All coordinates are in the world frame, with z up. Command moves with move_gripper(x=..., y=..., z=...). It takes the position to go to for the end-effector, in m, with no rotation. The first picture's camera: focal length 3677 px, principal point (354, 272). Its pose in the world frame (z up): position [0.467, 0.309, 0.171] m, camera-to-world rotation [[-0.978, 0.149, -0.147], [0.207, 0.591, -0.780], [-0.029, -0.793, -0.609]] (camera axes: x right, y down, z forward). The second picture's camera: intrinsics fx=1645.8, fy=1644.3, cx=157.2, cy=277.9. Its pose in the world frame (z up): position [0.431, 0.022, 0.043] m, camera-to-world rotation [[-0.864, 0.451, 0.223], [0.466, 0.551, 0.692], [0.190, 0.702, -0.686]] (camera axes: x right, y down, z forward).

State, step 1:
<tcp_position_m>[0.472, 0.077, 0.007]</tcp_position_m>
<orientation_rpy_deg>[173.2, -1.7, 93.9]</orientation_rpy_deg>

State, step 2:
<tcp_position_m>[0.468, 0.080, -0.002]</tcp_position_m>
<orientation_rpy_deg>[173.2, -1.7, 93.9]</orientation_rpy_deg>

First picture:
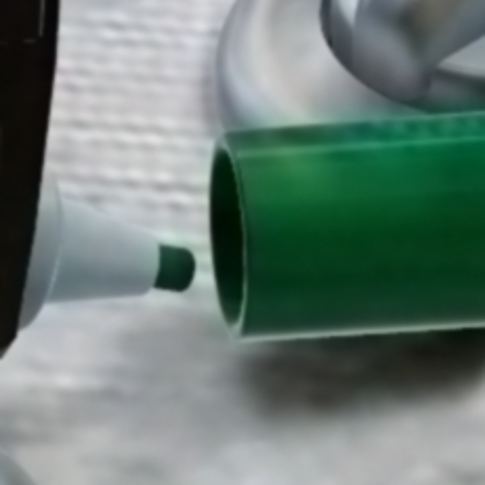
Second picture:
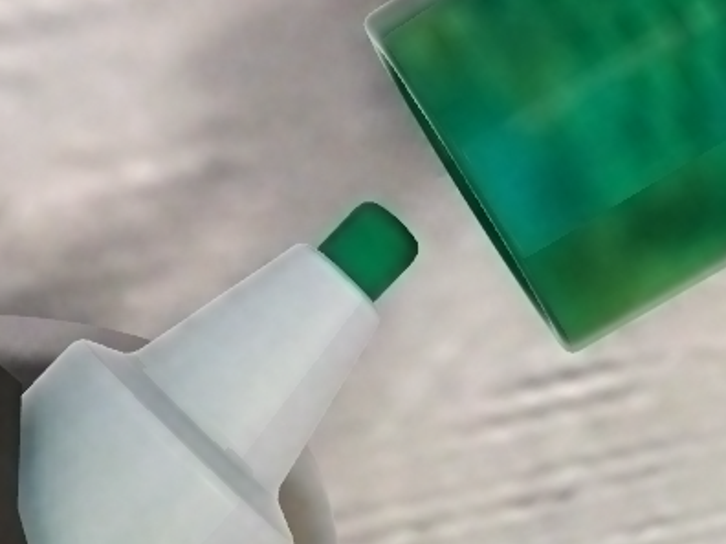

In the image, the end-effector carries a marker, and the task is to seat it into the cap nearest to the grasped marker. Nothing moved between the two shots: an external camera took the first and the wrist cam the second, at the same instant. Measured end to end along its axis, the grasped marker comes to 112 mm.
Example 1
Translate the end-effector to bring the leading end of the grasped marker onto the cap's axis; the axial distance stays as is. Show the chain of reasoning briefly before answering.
Now at [0.468, 0.080, -0.002]
Move by [0.000, -0.002, 0.002]
x: 0.468 + 0.000 = 0.468
y: 0.080 - 0.002 = 0.078
z: -0.002 + 0.002 = 0.000
Answer: move_gripper(x=0.468, y=0.078, z=0.000)
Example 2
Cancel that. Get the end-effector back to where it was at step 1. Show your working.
Now at [0.468, 0.080, -0.002]
Move by [0.004, -0.003, 0.009]
x: 0.468 + 0.004 = 0.472
y: 0.080 - 0.003 = 0.077
z: -0.002 + 0.009 = 0.007
Answer: move_gripper(x=0.472, y=0.077, z=0.007)
